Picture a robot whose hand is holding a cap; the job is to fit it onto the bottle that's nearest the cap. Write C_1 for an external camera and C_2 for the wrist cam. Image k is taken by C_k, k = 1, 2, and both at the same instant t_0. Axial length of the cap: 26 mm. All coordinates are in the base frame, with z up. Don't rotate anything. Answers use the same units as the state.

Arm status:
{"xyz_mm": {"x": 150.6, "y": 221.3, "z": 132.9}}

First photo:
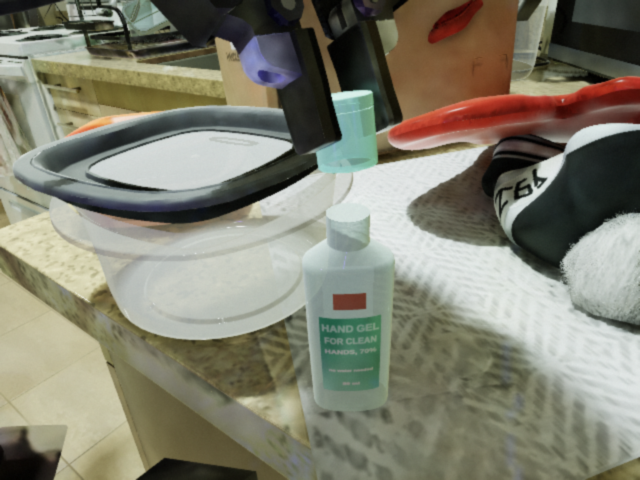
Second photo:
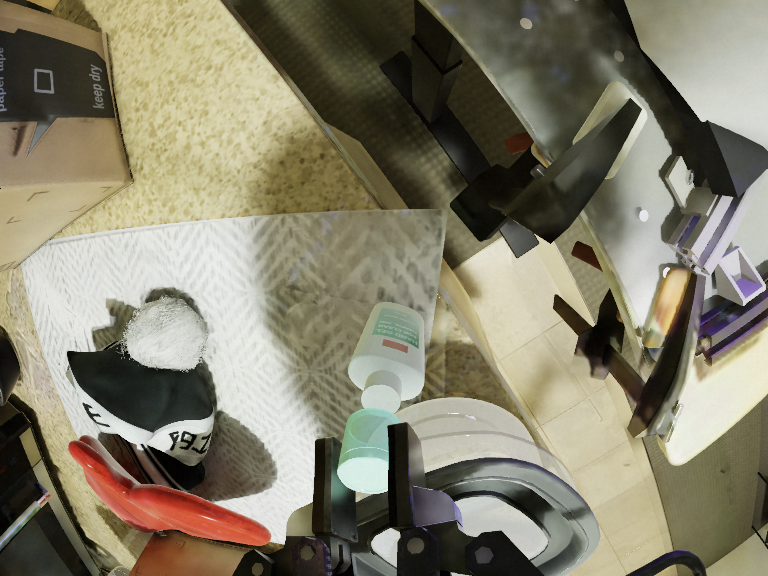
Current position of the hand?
{"x": 150.6, "y": 221.3, "z": 132.9}
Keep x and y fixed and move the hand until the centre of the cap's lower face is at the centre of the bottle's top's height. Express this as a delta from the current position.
{"x": 0.0, "y": 0.0, "z": -19.4}
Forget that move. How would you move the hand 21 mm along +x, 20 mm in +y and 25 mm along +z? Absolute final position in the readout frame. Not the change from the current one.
{"x": 171.6, "y": 241.3, "z": 157.9}
